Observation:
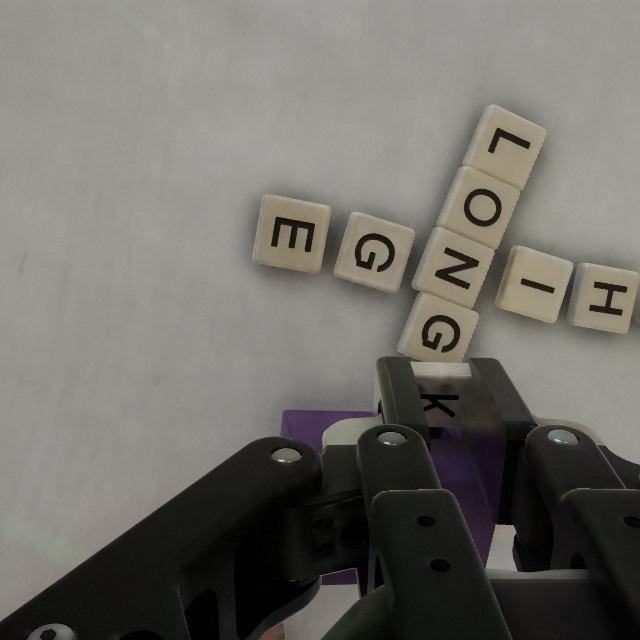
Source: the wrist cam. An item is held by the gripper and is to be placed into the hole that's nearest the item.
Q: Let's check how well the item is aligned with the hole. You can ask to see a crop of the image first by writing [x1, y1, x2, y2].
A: [320, 290, 550, 520]
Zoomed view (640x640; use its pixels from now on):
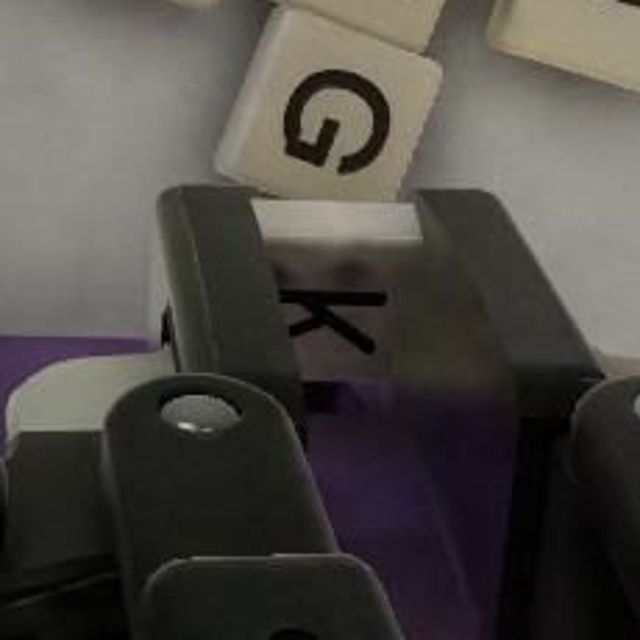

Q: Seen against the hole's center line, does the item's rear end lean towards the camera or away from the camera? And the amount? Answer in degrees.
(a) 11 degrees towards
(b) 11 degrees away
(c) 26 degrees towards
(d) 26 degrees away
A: c

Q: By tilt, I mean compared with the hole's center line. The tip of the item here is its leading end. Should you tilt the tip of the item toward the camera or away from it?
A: toward

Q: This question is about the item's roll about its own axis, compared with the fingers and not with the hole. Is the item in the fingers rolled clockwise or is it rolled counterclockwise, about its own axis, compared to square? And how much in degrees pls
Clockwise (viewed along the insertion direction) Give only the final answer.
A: 2 degrees clockwise

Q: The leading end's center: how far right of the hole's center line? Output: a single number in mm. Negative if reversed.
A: 5

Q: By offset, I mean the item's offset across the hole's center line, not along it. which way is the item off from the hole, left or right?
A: right

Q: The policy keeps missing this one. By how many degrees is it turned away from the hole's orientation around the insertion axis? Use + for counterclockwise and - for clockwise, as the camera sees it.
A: -10°
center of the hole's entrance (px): [240, 391]
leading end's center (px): [298, 364]
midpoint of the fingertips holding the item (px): [312, 297]
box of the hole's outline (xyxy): [110, 368, 371, 414]
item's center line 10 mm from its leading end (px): [311, 292]
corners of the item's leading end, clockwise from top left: [188, 339], [403, 346], [409, 389], [190, 382]
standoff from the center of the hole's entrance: 3 mm
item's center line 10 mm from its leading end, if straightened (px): [316, 262]
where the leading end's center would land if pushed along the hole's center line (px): [291, 398]
